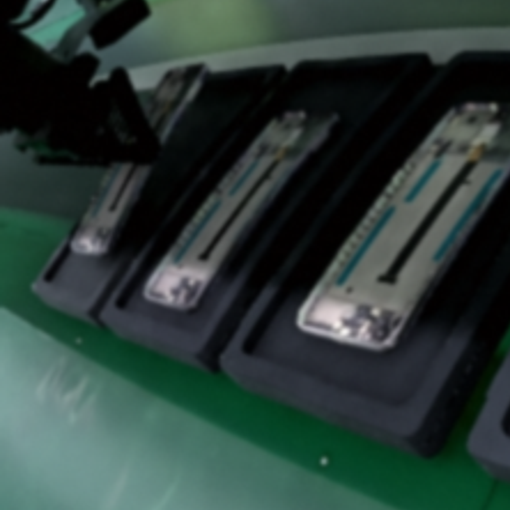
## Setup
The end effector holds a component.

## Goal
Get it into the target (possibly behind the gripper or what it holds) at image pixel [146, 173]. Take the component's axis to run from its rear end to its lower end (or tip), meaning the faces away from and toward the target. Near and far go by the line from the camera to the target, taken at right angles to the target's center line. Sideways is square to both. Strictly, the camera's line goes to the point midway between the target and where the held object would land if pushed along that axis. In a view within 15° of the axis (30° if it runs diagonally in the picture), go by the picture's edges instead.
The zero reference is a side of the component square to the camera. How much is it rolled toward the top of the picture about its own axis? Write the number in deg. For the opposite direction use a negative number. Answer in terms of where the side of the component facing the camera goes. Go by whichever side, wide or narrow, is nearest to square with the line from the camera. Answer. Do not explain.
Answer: 14

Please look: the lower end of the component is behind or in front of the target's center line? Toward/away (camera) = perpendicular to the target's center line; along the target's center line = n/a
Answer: in front

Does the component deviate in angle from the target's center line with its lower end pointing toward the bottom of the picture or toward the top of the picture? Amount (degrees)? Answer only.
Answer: 11° up

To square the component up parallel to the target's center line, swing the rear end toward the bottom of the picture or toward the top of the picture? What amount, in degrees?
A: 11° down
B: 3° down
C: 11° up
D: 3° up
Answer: C

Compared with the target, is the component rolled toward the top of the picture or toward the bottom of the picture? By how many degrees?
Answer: 1° up
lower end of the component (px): [139, 158]
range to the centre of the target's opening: 72.0 cm
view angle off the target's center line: 71°
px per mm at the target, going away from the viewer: 0.4
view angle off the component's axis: 68°
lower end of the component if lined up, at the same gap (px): [132, 155]
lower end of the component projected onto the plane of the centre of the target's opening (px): [154, 177]
